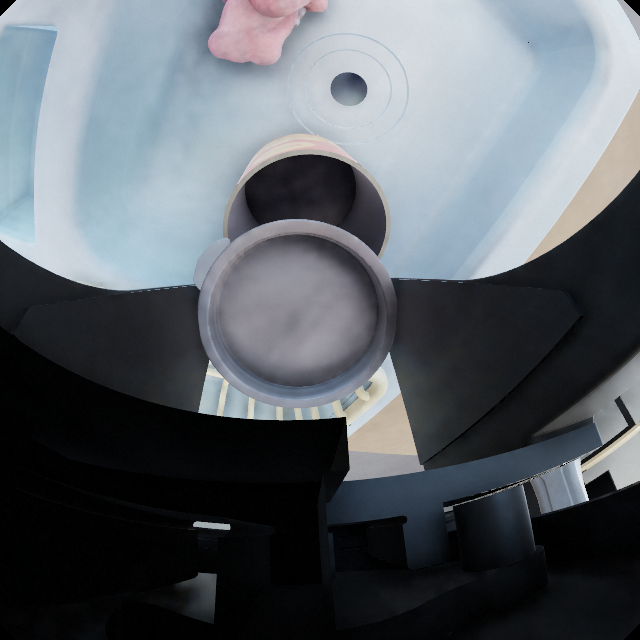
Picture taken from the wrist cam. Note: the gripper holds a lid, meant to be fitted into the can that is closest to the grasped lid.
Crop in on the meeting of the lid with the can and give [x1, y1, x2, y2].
[180, 30, 540, 390]
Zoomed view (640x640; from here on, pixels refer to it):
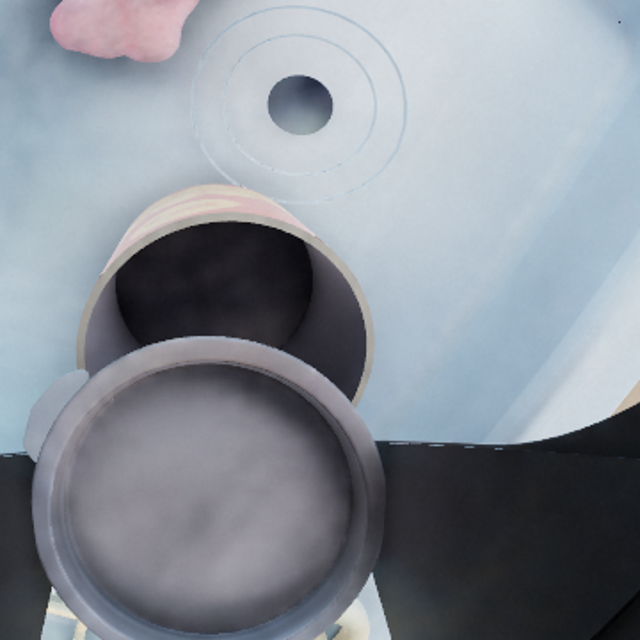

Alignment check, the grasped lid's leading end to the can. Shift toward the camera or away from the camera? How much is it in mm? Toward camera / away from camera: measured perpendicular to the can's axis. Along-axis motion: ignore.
Toward, 20 mm

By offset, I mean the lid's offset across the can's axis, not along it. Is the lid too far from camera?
Yes

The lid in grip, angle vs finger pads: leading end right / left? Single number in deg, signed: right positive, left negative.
-1

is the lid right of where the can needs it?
no

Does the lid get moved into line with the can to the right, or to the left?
right

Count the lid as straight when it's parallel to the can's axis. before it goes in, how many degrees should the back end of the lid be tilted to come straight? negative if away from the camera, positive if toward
-22°

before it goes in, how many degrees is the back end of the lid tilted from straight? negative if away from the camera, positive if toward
+22°
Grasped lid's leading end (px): (208, 509)
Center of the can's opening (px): (227, 361)
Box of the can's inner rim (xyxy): [84, 221, 366, 473]
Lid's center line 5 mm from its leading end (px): (209, 518)
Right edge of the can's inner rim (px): (366, 352)
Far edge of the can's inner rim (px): (235, 473)
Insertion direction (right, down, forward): [-0.10, -0.67, 0.73]
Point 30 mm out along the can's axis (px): (239, 444)
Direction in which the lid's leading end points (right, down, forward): [-0.08, -0.34, 0.94]
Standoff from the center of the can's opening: 22 mm
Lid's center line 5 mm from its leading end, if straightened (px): (209, 526)
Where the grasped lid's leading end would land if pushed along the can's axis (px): (204, 444)
